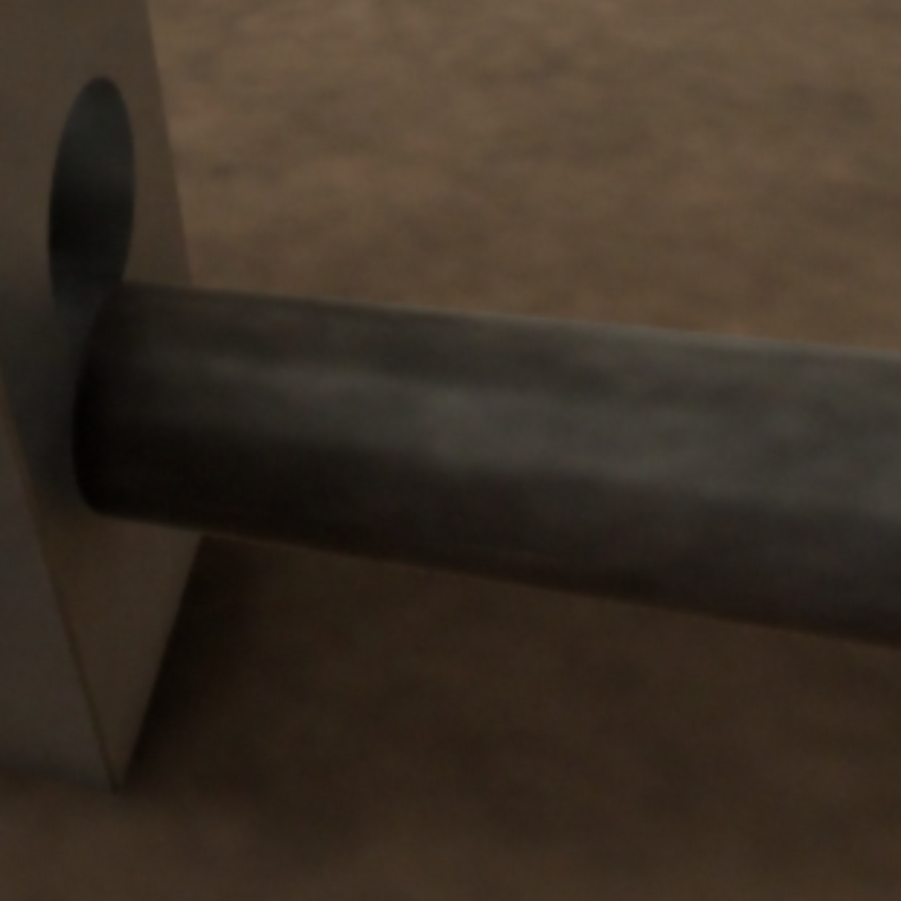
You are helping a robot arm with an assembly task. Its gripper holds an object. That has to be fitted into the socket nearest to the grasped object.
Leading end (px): [112, 396]
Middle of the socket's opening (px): [94, 209]
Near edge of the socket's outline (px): [49, 198]
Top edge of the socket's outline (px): [106, 75]
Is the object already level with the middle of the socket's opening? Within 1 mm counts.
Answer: Yes
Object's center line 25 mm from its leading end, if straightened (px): [428, 431]
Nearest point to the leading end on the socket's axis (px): [104, 210]
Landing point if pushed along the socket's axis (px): [102, 395]
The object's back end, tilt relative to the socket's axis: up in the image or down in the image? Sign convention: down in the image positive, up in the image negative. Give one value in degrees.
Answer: +1
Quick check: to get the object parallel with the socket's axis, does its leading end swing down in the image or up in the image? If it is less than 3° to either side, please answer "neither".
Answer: neither
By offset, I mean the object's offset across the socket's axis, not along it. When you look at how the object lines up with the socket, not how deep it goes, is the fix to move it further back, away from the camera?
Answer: No
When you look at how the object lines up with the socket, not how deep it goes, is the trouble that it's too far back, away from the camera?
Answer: Yes
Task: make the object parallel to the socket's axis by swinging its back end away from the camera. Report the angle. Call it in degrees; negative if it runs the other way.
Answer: +1
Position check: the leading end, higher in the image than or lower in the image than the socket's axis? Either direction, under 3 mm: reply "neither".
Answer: Lower
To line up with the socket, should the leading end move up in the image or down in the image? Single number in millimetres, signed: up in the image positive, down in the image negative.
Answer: +15.1
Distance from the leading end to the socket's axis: 16.5 mm
